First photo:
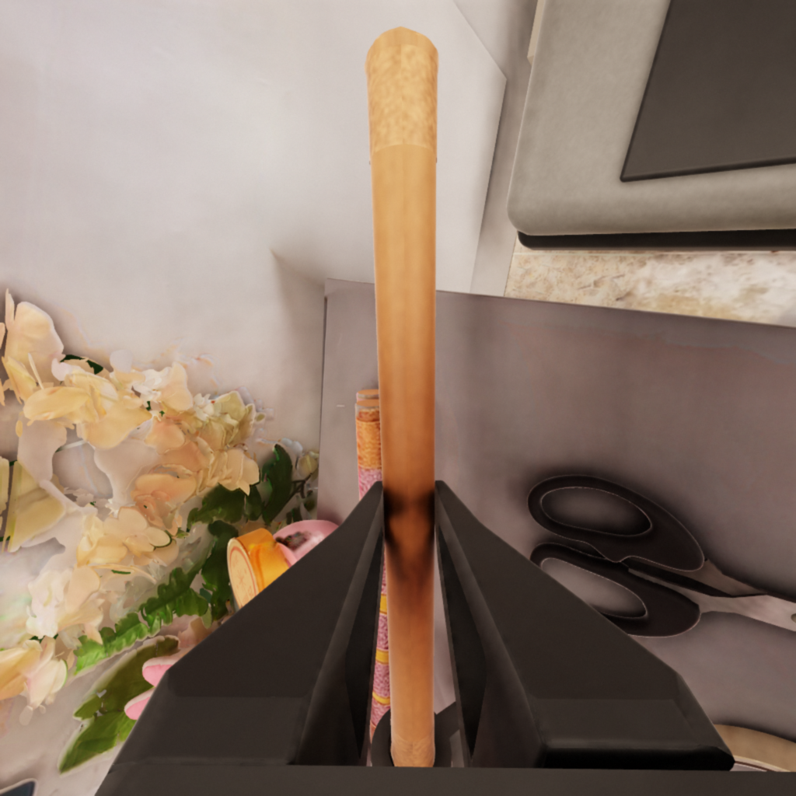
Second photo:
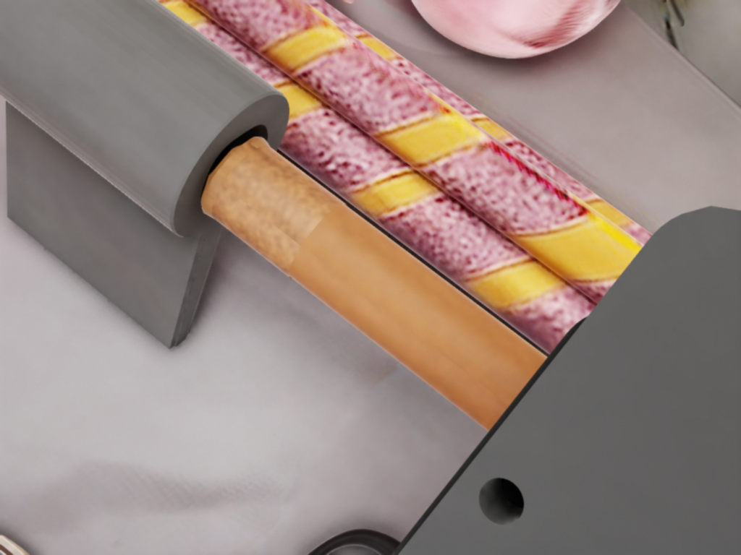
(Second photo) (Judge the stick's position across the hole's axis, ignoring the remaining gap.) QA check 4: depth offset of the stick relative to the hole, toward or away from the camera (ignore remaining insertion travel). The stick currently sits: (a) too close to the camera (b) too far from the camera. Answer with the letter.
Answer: a
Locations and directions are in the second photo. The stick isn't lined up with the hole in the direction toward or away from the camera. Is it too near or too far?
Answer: Too near
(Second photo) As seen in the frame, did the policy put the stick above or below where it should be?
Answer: Below
